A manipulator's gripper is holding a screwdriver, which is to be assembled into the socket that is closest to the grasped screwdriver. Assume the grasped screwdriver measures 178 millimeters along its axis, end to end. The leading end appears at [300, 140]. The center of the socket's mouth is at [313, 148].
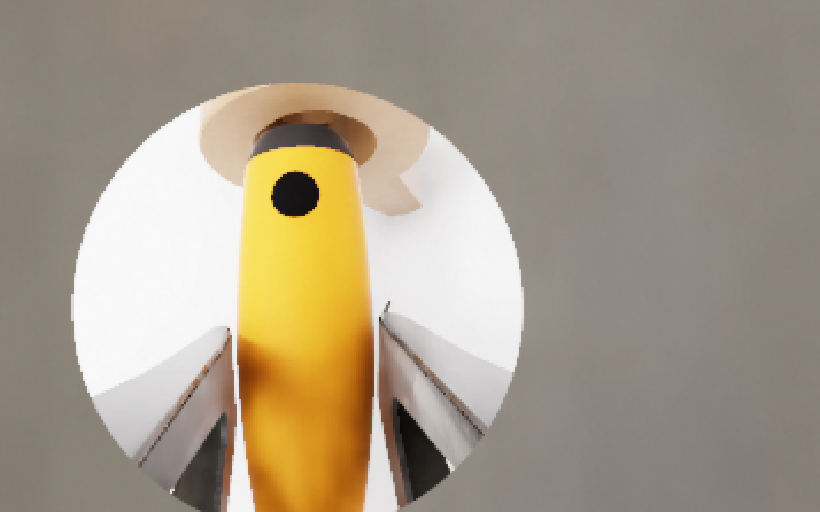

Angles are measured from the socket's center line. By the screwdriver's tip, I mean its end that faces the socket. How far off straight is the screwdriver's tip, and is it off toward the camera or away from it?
6°, toward the camera
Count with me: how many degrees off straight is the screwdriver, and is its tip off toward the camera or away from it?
6 degrees, toward the camera.
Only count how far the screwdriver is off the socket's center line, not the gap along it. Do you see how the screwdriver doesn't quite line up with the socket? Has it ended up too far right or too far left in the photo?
It's ended up too far left.
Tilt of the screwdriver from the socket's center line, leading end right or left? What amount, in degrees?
0°
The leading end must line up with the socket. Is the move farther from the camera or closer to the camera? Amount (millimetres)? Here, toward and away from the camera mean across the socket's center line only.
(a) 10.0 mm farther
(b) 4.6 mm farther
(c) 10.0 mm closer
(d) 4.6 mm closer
a
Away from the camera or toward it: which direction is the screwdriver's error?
Toward the camera.
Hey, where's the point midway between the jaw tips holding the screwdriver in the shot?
[305, 346]
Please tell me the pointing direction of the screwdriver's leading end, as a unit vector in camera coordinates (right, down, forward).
[-0.02, -0.97, 0.23]
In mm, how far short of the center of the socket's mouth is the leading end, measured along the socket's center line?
4.0 mm
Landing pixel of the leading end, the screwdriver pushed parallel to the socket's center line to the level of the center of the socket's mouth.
[299, 124]
